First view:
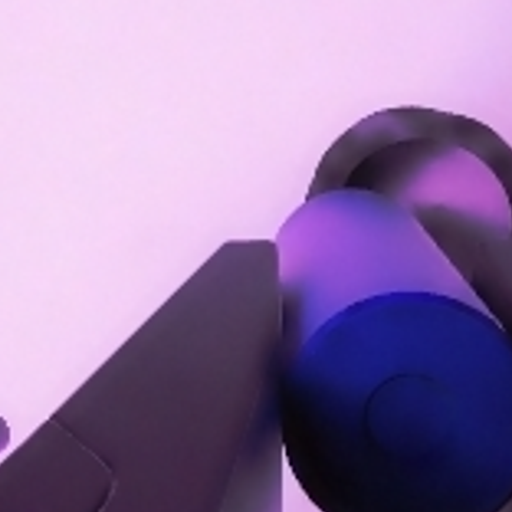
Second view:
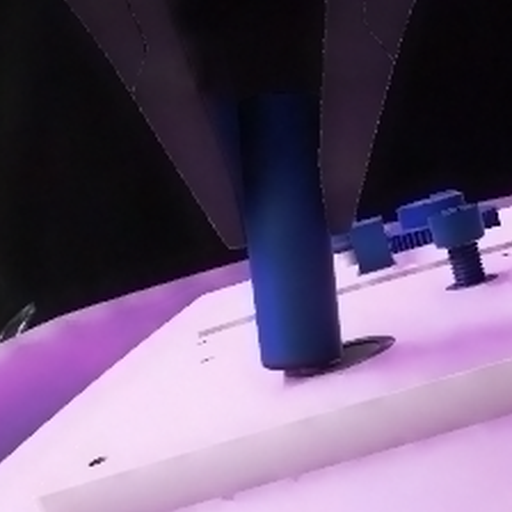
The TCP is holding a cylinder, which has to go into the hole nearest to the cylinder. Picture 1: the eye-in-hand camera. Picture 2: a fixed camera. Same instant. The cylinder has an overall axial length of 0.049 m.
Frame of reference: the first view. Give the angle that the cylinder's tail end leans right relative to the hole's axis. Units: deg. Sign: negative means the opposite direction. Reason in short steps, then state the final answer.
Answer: Leading end at (350, 270)
30 mm back along its center line: (380, 346)
If it were straight, that would be at (305, 369)
The difference has a component of 74.1 px right
At about 13.63 px/mm, that's 74.1 / 13.63 = 5.4 mm
Its tail end leans asin(5.4 / 30) = 10° that way, so its leading end points left
So: 10

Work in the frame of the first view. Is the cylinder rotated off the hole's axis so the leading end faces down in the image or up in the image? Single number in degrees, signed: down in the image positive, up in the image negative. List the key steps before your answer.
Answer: Leading end at (350, 270)
30 mm back along its center line: (380, 346)
If it were straight, that would be at (305, 369)
The difference has a component of 25.9 px up in the image
At about 13.21 px/mm, that's 25.9 / 13.21 = 2.0 mm
Its tail end leans asin(2.0 / 30) = 4° that way, so its leading end points down in the image
So: 4

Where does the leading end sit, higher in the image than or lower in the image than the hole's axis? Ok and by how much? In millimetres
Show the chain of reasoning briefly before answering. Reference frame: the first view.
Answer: Leading end at (350, 270), hole at (422, 226)
Gap along the axis ≈ 1.7 mm
Pushed straight in, it lands at (352, 265)
Its miss has a component of 43.2 px down in the image
Scale that way ≈ 10.35 px/mm
Offset = 43.2 / 10.35 = 4.2 mm
So: 4.2 mm lower
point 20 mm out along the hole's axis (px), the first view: (406, 279)
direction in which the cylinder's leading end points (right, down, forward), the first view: [0.04, -0.05, 1.00]
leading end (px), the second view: (302, 362)
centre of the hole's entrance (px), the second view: (339, 355)
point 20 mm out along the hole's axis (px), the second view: (309, 255)
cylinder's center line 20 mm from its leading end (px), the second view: (291, 255)
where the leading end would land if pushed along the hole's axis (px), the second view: (305, 370)

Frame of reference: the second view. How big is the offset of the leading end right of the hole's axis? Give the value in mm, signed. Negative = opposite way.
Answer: -7.1

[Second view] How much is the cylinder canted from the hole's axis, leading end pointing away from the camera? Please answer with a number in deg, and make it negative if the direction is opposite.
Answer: -2
